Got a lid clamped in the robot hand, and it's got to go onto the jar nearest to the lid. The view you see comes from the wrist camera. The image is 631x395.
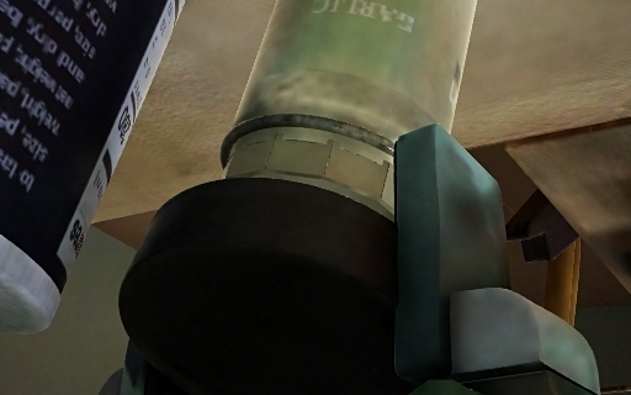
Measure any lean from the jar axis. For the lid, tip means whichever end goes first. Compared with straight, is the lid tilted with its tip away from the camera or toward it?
It's tilted with its tip away from the camera.
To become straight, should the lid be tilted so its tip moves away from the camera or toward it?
It should be tilted so its tip moves toward the camera.
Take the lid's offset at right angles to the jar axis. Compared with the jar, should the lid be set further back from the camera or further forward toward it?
Further back
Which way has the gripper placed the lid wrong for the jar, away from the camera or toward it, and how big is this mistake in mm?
Toward the camera, 28.8 mm.
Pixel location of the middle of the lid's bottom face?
[293, 289]
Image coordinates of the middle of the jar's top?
[315, 225]
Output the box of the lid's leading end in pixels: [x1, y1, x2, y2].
[145, 176, 450, 376]
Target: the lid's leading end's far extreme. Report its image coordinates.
[272, 364]
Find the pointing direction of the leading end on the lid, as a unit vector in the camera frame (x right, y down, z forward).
[0.23, -0.71, 0.67]
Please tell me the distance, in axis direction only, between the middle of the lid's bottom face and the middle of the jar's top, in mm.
24.7 mm
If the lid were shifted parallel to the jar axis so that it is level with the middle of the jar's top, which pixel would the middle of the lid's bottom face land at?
[330, 159]
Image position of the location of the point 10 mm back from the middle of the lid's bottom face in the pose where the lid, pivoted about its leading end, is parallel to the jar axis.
[276, 349]
